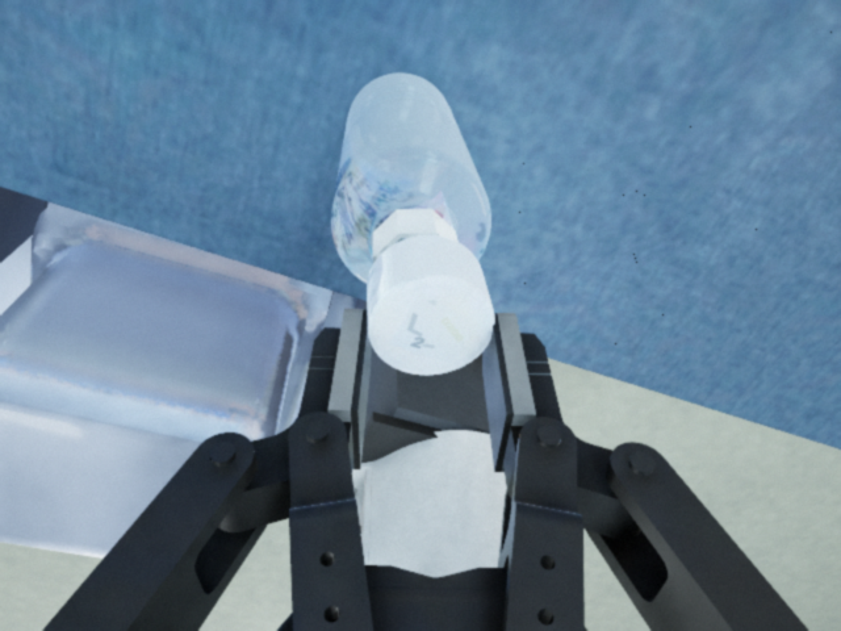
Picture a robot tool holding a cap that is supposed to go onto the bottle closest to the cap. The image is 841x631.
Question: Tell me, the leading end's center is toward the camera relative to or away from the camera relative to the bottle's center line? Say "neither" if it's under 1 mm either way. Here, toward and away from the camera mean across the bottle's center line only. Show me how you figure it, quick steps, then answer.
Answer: Leading end at (424, 283), bottle at (418, 273)
Gap along the axis ≈ 5.0 mm
Pushed straight on, it lands at (423, 274)
Its miss has a component of 1.6 px away from the camera
Scale that way ≈ 3.0 px/mm
Offset = 1.6 / 3.0 = 0.5 mm
Answer: neither
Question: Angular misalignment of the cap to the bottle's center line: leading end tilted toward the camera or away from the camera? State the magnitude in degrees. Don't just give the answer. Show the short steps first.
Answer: If it were straight, the cap would be seen about 30° from end-on
It's seen about 36° from end-on
Its back end leans 36 - 30 = 6° away from the camera, so its leading end points toward the camera
Answer: 6° toward
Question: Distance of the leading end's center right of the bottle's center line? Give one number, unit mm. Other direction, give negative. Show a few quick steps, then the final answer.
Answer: Leading end at (424, 283), bottle at (418, 273)
Gap along the axis ≈ 5.0 mm
Pushed straight on, it lands at (423, 274)
Its miss has a component of 5.6 px right
Scale that way ≈ 3.44 px/mm
Offset = 5.6 / 3.44 = 1.6 mm
Answer: 1.6
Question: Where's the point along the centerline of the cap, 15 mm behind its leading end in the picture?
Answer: (429, 315)
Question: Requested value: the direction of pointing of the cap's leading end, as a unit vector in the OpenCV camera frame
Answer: [-0.08, -0.62, 0.78]
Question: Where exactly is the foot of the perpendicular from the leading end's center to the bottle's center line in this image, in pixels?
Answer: (419, 282)
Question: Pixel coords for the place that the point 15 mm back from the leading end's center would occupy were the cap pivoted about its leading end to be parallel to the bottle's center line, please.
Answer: (428, 311)
